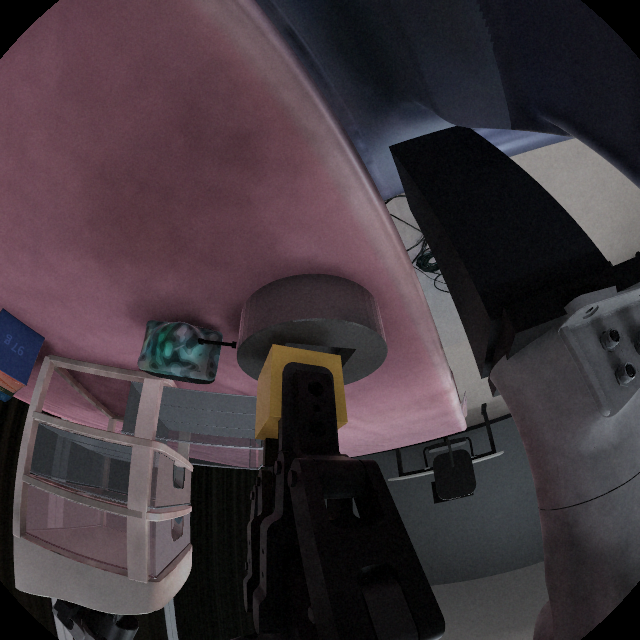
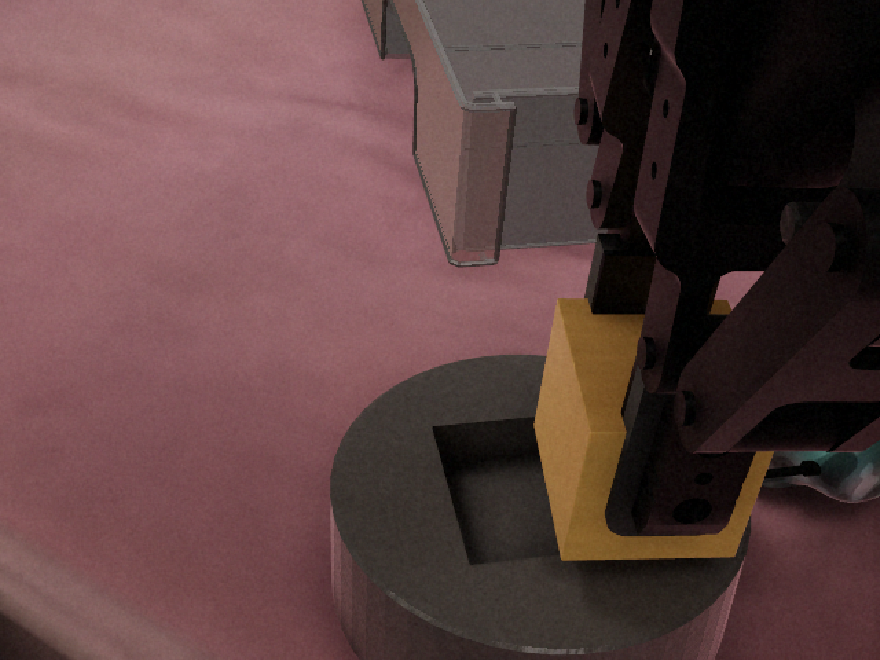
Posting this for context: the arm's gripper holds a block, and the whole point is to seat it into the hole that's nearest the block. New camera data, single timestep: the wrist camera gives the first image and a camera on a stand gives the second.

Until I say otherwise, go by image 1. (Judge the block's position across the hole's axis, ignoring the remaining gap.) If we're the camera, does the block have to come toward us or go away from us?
away from us

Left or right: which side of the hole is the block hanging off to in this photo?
left

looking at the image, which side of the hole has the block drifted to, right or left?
left

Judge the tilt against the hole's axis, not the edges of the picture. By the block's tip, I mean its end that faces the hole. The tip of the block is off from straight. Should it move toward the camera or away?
toward

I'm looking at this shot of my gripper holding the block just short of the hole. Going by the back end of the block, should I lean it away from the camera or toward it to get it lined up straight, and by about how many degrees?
Away from the camera, 4.2°

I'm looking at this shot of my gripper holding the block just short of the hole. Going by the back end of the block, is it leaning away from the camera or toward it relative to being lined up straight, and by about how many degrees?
Toward the camera, 4.2°

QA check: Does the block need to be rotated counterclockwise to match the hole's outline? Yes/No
Yes

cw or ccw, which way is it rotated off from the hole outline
cw
